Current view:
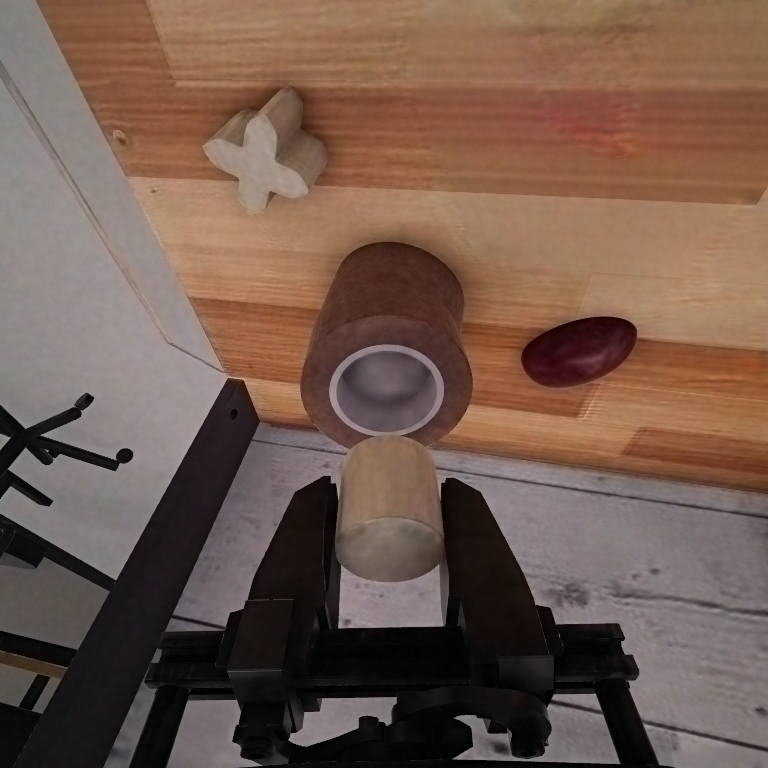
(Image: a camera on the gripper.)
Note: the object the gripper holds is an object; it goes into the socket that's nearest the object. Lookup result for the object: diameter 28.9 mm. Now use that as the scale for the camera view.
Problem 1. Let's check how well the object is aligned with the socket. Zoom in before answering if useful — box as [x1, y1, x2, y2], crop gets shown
[230, 300, 510, 580]
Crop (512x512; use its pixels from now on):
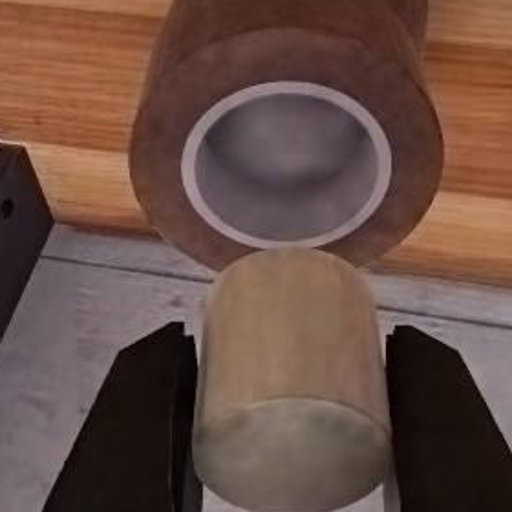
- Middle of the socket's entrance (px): [286, 172]
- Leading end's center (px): [290, 307]
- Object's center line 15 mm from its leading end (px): [291, 378]
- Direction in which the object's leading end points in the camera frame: [-0.01, -0.58, 0.82]
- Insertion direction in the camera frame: [-0.02, -0.58, 0.82]
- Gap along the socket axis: 24 mm
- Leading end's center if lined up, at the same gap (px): [290, 259]
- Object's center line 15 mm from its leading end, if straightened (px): [292, 378]
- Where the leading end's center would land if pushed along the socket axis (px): [286, 217]
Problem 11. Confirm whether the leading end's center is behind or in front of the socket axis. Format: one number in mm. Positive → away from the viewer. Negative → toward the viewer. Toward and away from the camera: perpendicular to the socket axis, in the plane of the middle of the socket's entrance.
11
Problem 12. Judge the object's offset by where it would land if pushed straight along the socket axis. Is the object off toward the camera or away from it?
away
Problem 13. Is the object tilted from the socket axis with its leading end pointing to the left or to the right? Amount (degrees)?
Right, 1 deg
